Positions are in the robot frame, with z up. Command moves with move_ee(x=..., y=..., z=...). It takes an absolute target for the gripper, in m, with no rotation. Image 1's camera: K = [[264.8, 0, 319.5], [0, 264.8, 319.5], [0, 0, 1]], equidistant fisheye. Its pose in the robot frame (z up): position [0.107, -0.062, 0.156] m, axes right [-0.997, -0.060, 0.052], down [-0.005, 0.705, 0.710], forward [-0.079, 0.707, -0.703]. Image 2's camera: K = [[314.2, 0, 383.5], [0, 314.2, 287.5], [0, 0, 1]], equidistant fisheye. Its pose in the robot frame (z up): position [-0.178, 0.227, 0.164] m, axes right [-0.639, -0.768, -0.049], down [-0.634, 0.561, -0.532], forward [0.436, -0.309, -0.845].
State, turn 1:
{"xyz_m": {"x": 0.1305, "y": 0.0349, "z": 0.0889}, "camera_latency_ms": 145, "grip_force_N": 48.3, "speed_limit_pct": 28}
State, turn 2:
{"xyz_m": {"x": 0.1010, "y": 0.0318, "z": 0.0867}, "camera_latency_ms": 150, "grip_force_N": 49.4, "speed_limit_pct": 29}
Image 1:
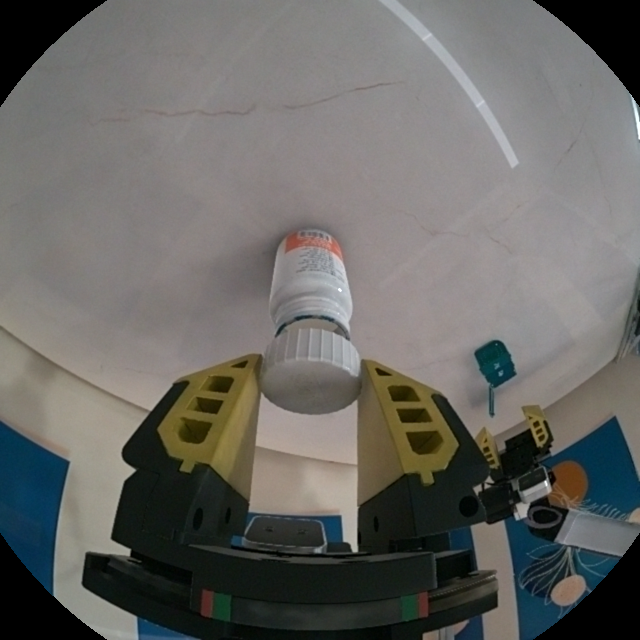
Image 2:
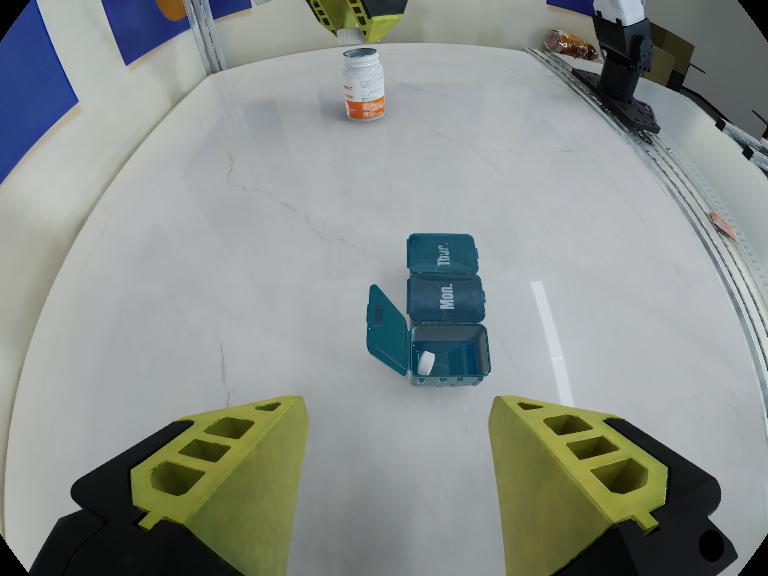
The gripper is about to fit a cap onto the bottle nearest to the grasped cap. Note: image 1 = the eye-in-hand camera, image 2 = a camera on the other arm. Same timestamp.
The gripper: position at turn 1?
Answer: {"x": 0.1305, "y": 0.0349, "z": 0.0889}

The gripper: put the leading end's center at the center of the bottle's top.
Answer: move_ee(x=0.1004, y=0.0321, z=0.0750)
